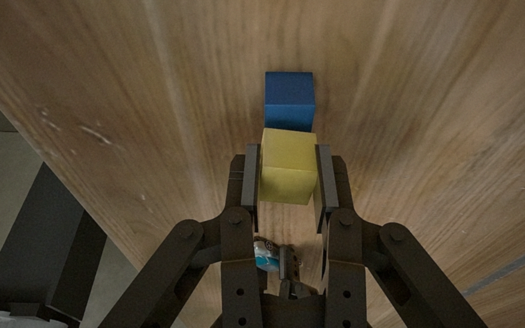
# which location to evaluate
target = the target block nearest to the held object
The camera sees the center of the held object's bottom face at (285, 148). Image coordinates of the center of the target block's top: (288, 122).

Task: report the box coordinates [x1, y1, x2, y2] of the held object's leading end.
[258, 126, 316, 166]
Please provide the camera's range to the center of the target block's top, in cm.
18.1 cm
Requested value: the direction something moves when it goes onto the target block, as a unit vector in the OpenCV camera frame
[0.02, -0.82, 0.58]
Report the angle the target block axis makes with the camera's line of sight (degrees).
48
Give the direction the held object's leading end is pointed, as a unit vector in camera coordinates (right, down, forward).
[0.03, -0.75, 0.66]
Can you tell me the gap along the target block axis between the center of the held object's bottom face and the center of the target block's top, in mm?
11.2
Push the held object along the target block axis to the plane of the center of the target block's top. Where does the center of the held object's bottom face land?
(285, 131)
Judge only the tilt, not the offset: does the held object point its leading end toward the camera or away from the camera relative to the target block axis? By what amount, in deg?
6 degrees away
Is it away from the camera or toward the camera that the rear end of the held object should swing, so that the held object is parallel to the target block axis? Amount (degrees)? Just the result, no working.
6 degrees away
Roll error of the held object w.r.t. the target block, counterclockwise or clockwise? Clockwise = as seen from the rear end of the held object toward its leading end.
clockwise
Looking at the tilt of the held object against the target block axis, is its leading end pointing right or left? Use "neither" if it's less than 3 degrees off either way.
neither
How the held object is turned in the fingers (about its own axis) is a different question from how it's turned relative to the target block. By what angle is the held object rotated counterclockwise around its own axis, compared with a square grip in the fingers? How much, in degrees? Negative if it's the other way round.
-8
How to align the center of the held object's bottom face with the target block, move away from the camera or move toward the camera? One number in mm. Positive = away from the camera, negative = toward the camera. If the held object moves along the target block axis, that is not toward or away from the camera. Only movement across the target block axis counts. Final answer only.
-6.8
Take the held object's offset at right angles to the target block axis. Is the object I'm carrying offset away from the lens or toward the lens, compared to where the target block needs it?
It's offset away from the lens.
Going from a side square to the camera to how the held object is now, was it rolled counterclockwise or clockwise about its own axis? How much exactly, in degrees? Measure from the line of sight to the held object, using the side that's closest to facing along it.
11 degrees clockwise
